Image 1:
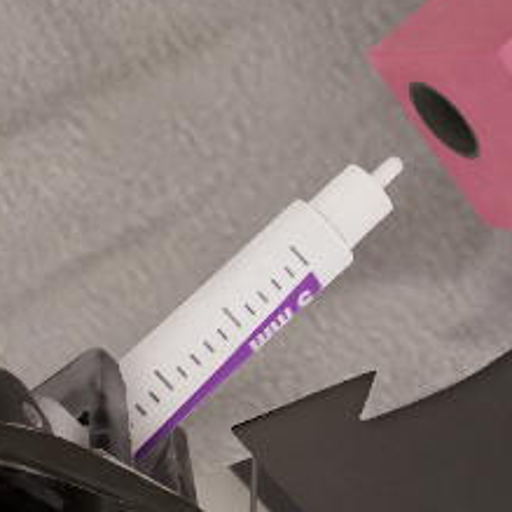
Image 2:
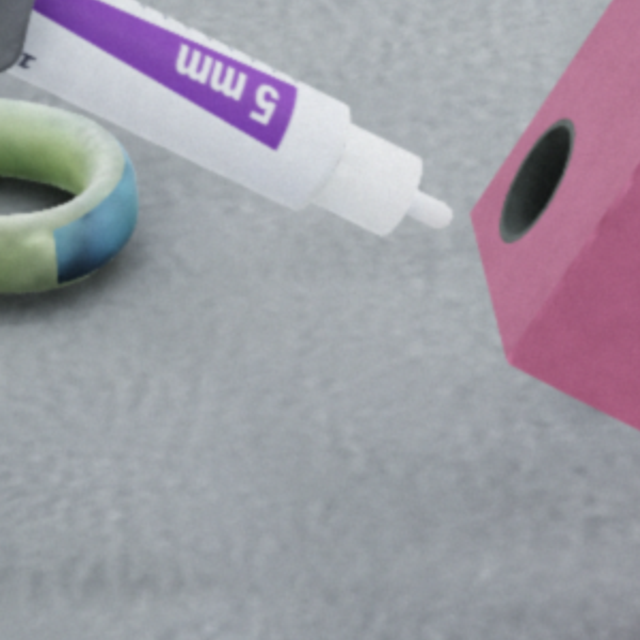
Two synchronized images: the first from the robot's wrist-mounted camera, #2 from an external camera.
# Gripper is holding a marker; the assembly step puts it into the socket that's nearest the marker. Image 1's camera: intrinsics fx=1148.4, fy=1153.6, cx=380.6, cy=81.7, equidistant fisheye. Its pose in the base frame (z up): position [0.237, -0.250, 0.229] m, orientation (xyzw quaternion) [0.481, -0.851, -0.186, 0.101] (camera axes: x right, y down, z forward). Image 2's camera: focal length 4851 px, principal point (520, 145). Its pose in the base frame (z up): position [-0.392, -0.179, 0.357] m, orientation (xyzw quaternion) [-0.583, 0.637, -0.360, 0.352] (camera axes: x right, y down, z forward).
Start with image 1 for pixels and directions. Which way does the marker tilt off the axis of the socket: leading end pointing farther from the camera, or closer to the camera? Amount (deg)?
closer, 1°
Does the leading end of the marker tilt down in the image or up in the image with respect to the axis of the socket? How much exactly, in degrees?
up, 1°
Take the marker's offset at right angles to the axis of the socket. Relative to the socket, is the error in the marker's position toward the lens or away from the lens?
Away from the lens
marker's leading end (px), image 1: (400, 159)
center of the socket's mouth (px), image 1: (443, 120)
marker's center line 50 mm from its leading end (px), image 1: (202, 343)
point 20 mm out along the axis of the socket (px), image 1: (364, 192)
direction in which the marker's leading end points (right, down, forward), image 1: [0.70, -0.64, 0.31]
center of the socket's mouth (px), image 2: (537, 180)
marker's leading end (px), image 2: (450, 220)
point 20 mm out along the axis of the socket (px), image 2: (406, 112)
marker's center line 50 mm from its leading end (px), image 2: (113, 56)
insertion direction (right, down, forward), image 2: [0.84, 0.44, 0.32]
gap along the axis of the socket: 8.0 mm
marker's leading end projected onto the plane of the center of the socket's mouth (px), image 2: (502, 247)
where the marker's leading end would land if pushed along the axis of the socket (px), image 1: (429, 132)
